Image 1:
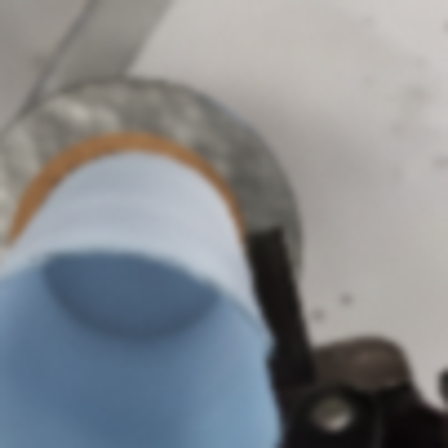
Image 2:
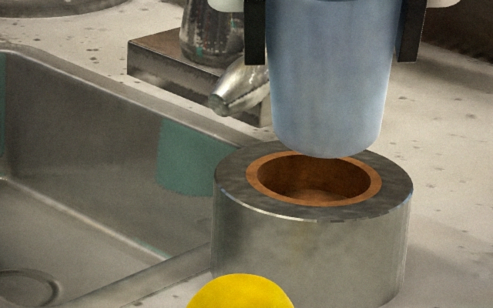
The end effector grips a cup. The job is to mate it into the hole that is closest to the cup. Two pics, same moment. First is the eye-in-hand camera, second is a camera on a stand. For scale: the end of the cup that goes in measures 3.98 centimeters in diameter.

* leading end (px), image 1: (136, 248)
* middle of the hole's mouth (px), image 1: (127, 251)
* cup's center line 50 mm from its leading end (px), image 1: (116, 362)
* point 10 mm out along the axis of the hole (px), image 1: (124, 256)
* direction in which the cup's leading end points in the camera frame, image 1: [0.05, -0.23, 0.97]
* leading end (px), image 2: (326, 127)
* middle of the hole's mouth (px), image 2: (313, 177)
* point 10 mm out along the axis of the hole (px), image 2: (315, 151)
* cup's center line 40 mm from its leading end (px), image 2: (330, 30)
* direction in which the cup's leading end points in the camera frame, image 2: [0.00, 0.80, 0.61]
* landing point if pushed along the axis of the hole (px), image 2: (322, 175)
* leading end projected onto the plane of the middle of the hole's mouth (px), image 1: (141, 240)
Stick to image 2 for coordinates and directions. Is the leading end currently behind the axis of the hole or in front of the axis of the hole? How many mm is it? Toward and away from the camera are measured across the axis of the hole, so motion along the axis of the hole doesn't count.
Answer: behind, 2 mm
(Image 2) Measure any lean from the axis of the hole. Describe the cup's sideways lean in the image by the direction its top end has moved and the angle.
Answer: Left, 2°
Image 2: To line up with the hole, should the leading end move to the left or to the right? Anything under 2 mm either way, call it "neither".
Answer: left
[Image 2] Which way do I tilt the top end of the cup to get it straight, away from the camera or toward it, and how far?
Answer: Away from the camera, 14 degrees
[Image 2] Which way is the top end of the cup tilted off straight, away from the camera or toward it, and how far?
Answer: Toward the camera, 14 degrees
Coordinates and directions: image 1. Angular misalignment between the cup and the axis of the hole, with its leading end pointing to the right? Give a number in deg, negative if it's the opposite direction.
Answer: 0
